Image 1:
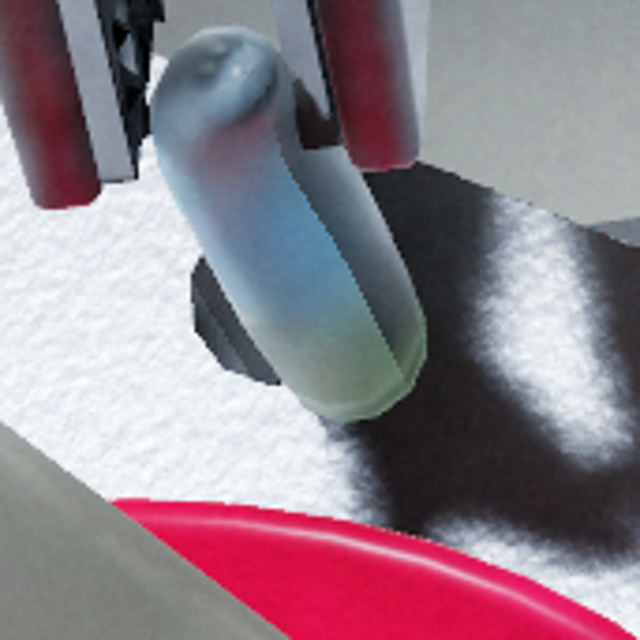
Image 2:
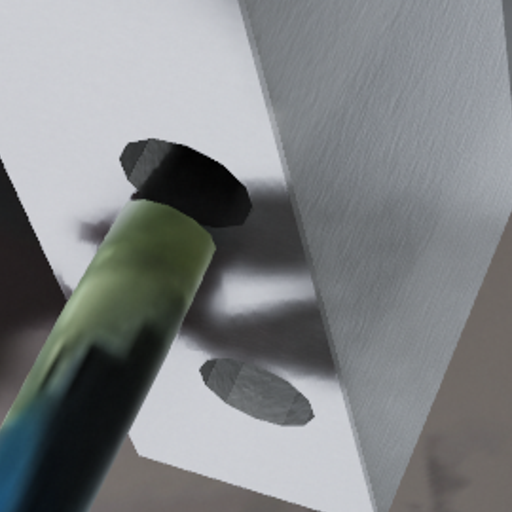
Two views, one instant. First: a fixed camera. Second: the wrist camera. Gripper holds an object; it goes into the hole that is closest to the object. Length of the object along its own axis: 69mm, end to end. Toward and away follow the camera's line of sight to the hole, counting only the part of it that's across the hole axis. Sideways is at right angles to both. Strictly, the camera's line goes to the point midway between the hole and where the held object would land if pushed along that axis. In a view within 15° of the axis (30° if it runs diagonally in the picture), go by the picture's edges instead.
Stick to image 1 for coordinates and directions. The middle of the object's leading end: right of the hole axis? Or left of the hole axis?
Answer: right
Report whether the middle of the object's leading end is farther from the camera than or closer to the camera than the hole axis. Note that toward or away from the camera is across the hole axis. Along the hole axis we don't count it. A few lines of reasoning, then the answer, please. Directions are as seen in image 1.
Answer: Image 1: leading end at (353, 348), hole at (290, 286)
Image 2: leading end at (168, 228), hole at (185, 184)
Let g be the gap along the axis, d the offset away from image 1's camera, and s the offset to the right in image 1
s ≈ 1.5 mm
In image 1 it looks -5.3 mm out along the axis: 0.34 g + 0.94 d = -5.3
In image 2 it looks 4.4 mm out along the axis: 0.87 g - 0.49 d + 0.08 s = 4.4
Solving: g = 1.4 mm, d = -6.2 mm
So: closer
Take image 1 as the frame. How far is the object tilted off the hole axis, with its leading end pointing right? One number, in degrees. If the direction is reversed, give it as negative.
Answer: 0
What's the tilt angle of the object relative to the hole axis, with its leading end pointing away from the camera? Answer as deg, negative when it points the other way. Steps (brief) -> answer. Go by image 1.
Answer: If it were straight, the object would be seen about 19° from end-on
It's seen about 16° from end-on
Its back end leans 19 - 16 = 3° closer to the camera, so its leading end points farther from the camera
So: 3
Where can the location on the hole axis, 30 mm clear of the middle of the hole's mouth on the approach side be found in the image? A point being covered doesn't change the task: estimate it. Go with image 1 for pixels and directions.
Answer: (203, 137)
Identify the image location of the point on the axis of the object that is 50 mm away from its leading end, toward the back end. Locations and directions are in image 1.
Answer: (236, 132)
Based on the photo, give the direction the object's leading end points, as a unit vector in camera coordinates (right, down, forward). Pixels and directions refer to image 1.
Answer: [0.14, 0.27, 0.95]
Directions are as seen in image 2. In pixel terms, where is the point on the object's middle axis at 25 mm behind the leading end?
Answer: (49, 458)
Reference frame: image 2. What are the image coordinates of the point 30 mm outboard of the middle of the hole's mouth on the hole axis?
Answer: (41, 463)
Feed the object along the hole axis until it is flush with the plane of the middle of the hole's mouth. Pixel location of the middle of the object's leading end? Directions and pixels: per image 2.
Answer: (174, 216)
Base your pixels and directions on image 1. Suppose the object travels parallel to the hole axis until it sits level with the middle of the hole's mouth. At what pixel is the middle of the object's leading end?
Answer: (357, 355)
